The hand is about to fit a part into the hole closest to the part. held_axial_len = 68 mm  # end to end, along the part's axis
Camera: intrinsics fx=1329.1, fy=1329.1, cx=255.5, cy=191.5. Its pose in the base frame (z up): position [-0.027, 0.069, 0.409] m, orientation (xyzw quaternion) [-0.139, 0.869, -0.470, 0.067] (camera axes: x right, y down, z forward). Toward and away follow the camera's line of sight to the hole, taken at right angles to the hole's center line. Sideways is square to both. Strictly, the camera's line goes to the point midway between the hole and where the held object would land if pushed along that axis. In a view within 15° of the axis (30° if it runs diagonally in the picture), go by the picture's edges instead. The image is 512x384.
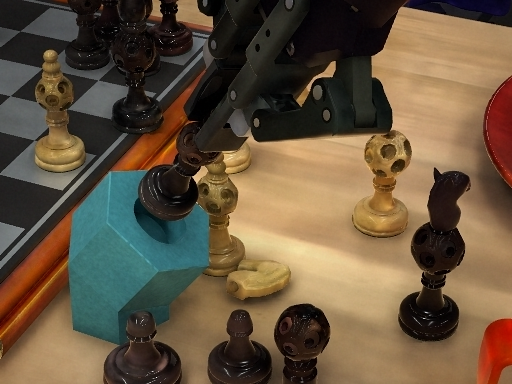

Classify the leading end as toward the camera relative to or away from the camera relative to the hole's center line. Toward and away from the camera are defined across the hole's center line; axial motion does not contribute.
Toward
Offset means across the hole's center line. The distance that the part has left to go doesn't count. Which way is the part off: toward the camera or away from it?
Toward the camera, 4.4 mm.
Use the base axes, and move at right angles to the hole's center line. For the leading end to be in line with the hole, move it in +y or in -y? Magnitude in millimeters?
3.9 mm -y
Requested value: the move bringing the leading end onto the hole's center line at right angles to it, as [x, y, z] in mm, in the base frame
[-4.5, -3.9, -3.3]
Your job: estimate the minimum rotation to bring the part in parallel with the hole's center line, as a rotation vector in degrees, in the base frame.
[8, -8, 6]
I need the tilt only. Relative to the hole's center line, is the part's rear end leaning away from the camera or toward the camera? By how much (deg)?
10° toward
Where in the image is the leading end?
(165, 196)
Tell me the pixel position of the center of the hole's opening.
(160, 218)
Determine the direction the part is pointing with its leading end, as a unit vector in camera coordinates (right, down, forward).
[-0.40, 0.56, 0.73]
